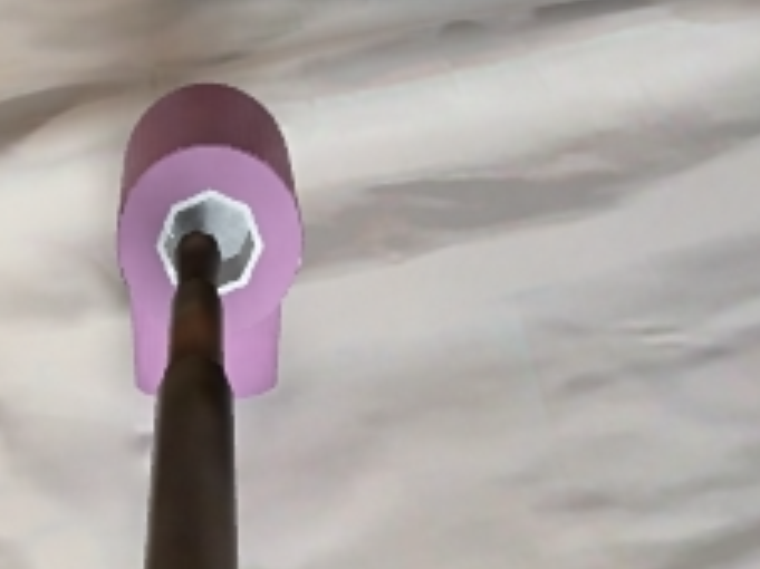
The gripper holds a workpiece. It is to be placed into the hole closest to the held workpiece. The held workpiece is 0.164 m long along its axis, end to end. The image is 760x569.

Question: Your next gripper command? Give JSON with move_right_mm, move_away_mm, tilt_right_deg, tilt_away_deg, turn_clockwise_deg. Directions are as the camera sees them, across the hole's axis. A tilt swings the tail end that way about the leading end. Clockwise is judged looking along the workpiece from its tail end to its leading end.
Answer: {"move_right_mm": 1.8, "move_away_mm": 0.1, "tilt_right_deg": 1, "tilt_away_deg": 1, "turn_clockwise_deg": 0}
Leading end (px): [197, 252]
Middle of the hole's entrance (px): [209, 245]
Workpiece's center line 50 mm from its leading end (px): [194, 402]
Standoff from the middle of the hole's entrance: 2.6 mm
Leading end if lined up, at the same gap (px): [210, 252]
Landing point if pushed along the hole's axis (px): [197, 245]
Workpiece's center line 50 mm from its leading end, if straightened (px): [201, 410]
